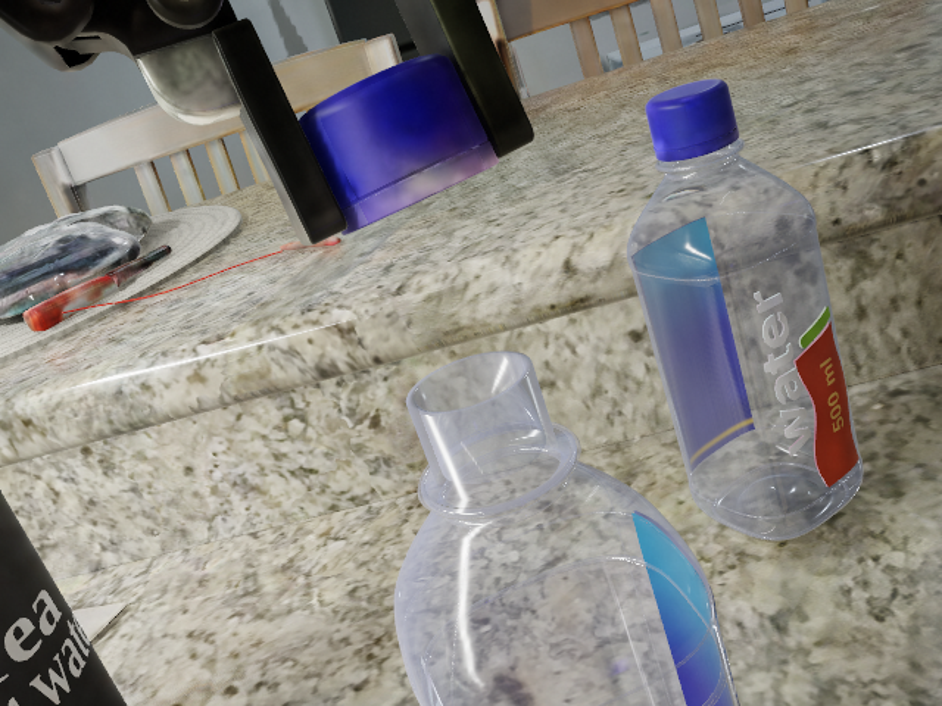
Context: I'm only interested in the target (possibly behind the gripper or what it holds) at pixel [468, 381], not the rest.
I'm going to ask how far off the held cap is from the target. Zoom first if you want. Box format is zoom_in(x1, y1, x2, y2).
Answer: zoom_in(160, 0, 680, 520)
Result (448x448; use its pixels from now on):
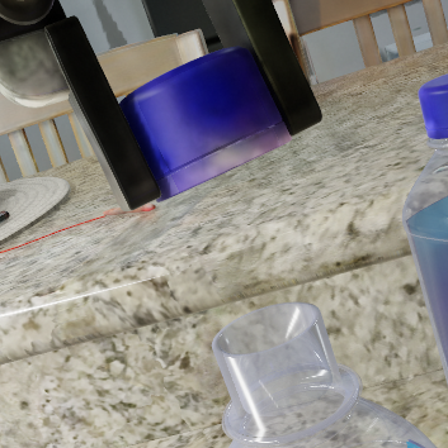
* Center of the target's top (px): (265, 328)

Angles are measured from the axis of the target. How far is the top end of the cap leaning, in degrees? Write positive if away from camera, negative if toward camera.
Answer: +11°

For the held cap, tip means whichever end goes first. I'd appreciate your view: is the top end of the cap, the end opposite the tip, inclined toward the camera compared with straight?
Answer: No
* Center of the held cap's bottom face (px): (224, 171)

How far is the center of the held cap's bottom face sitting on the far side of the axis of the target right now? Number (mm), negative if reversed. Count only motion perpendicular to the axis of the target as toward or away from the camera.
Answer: 1.7

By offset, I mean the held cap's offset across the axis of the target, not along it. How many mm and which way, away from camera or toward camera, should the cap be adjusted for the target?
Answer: 1.7 mm toward the camera.
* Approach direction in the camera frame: [0.31, 0.88, 0.36]
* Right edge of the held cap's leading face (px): (292, 139)
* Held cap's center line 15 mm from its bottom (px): (193, 104)

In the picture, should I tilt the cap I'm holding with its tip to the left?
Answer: Yes

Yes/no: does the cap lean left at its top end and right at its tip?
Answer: yes
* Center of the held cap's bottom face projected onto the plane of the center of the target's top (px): (277, 321)
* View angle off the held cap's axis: 89 degrees
